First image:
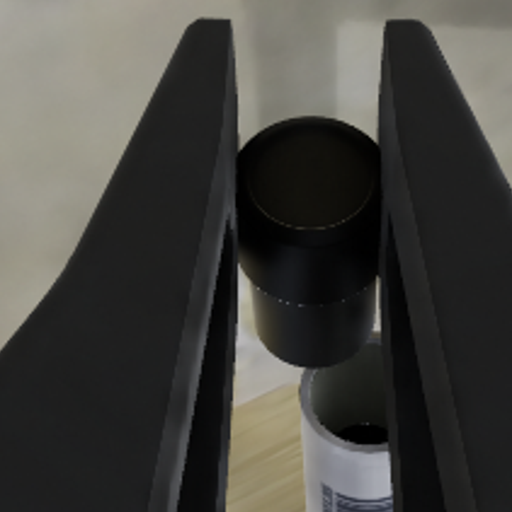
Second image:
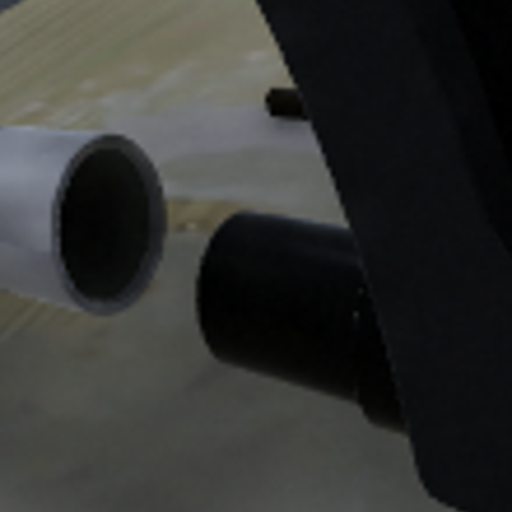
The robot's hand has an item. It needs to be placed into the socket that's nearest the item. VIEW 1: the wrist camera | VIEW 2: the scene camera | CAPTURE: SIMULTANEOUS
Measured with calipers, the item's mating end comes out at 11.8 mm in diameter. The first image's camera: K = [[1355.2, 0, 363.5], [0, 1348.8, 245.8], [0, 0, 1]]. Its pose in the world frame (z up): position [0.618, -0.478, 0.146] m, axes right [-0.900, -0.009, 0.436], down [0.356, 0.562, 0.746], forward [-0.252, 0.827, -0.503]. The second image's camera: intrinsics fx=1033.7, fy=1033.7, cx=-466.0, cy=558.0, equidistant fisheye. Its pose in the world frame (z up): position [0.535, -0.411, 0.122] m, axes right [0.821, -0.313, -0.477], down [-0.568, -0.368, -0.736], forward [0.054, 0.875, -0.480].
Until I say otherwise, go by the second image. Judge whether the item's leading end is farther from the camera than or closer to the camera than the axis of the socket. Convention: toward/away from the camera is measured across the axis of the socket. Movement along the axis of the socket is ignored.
farther

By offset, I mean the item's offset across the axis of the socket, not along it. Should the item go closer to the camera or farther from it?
Closer

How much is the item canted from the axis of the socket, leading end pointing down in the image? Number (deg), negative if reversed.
1.6
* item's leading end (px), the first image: (314, 317)
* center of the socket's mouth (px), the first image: (368, 390)
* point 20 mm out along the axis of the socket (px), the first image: (372, 284)
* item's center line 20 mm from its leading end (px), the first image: (311, 202)
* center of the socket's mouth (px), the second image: (112, 226)
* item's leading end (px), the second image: (237, 288)
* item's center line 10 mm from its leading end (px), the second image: (348, 314)
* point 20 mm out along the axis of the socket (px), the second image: (335, 274)
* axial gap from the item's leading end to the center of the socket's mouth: 8.5 mm
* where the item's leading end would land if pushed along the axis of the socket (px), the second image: (152, 268)
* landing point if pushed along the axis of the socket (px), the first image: (316, 360)
